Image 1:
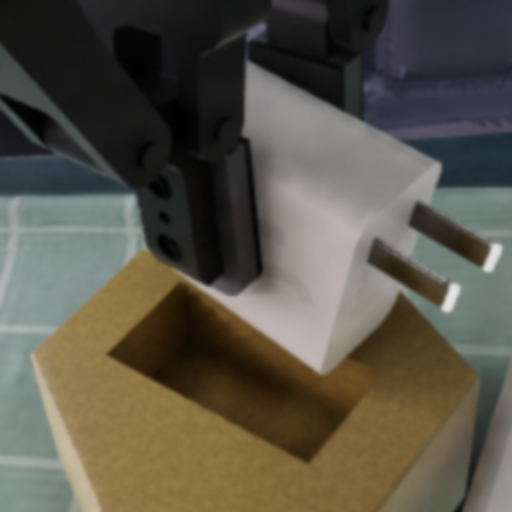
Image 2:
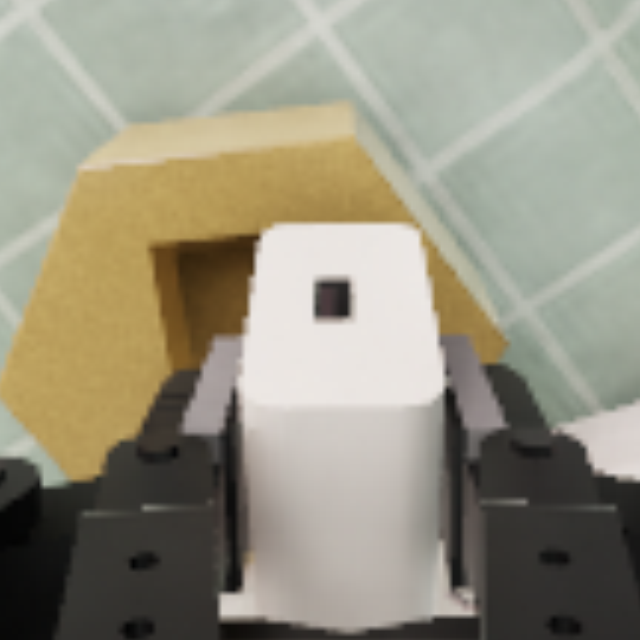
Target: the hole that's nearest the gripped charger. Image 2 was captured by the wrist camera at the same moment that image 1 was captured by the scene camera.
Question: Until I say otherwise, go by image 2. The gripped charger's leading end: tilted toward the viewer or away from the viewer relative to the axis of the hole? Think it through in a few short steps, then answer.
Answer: Leading end at [341, 348]
50 mm back along its center line: [344, 558]
If it were straight, that would be at [341, 497]
The difference has a component of 64.3 px away from the viewer
At about 6.83 px/mm, that's 64.3 / 6.83 = 9.4 mm
Its tail end leans asin(9.4 / 50) = 11° that way, so its leading end points toward the viewer
Final answer: toward
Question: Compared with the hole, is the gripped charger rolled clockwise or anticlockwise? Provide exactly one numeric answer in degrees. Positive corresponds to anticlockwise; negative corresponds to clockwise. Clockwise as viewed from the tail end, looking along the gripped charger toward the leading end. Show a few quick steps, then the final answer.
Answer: Across its leading end, its midline runs from [278, 349] to [404, 347]
Matched to the hole, that would run from [278, 353] to [404, 342]
So it's rolled about 5° clockwise
Final answer: -5
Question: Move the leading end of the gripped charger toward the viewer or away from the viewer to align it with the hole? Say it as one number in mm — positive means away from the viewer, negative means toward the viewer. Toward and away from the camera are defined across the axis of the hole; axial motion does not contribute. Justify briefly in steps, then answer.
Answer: Image 2: leading end at [341, 348], hole at [247, 370]
Image 1: leading end at [261, 285], hole at [237, 363]
Let g be the gap along the axis, d the offset away from image 2's camera, and s the offset to the right in image 2
s ≈ 16.3 mm
In image 2 it looks -7.3 mm out along the axis: 0.41 g + 0.91 d - 0.1 s = -7.3
In image 1 it looks 17.4 mm out along the axis: 0.65 g - 0.59 d + 0.47 s = 17.4
Solving: g = 6.6 mm, d = -9.2 mm
Final answer: +9.2
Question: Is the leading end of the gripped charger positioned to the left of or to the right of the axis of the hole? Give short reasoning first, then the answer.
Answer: Leading end at [341, 348], hole at [247, 370]
Gap along the axis ≈ 6.5 mm
Pushed straight in, it lands at [341, 334]
Its miss has a component of 89.2 px to the right
Scale that way ≈ 5.49 px/mm
Offset = 89.2 / 5.49 = 16.2 mm
Final answer: right
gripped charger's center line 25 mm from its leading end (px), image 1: [274, 212]
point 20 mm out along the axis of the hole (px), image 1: [231, 300]
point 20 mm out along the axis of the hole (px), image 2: [236, 419]
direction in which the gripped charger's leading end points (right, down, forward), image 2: [0.02, -0.45, 0.89]
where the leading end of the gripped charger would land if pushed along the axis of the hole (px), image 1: [262, 305]
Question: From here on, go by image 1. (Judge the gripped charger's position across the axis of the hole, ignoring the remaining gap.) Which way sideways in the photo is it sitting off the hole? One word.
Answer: right
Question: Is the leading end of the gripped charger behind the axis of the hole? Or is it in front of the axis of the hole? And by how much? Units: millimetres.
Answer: 17.5 mm behind
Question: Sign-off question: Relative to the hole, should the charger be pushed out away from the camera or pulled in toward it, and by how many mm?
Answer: In toward the camera, 17.5 mm
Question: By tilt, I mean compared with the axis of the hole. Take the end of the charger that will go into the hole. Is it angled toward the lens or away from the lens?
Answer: Away from the lens
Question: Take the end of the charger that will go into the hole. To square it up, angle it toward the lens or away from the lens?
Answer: Toward the lens
